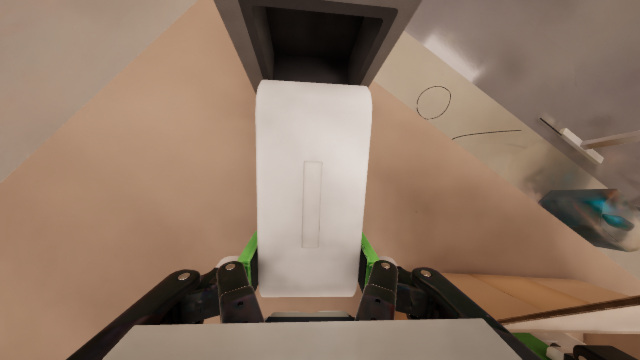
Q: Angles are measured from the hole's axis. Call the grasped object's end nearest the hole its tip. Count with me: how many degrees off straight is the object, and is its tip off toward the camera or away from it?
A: 15.2 degrees, toward the camera.
